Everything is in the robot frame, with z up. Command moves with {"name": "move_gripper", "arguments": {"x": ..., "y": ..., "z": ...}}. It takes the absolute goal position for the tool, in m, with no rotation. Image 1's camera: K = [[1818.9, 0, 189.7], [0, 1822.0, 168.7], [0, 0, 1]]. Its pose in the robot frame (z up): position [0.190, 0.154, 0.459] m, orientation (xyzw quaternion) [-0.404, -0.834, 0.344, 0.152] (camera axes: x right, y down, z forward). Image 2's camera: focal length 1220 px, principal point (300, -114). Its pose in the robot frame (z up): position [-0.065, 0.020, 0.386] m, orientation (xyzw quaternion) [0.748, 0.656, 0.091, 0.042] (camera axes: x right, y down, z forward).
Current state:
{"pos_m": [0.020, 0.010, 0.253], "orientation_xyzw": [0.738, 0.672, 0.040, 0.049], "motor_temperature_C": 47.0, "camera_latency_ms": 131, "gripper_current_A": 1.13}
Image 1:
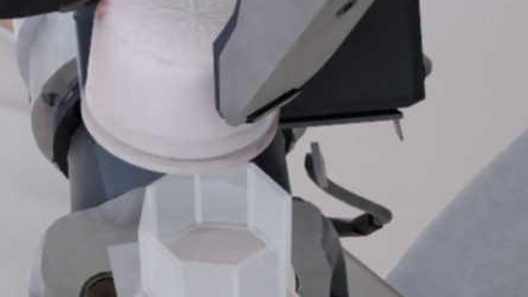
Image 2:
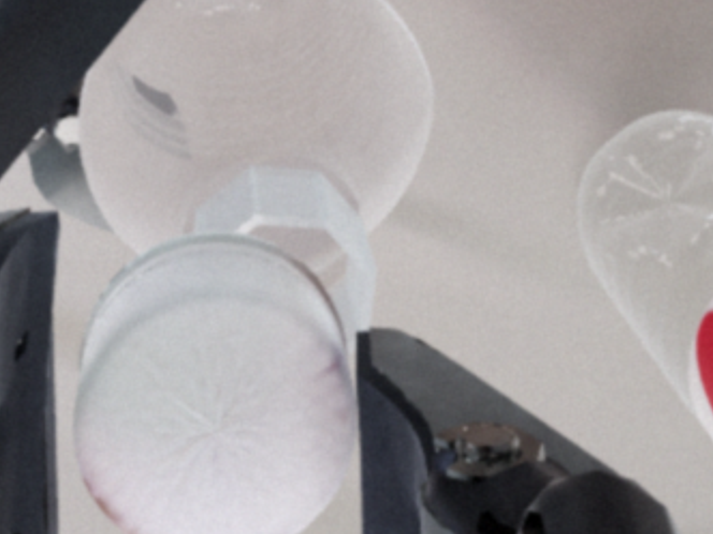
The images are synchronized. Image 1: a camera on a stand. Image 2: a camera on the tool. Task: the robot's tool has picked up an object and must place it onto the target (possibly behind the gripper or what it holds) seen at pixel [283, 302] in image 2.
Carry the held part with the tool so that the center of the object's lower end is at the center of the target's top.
{"name": "move_gripper", "arguments": {"x": 0.023, "y": 0.020, "z": 0.236}}
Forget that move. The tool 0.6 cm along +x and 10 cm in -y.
{"name": "move_gripper", "arguments": {"x": 0.026, "y": -0.090, "z": 0.253}}
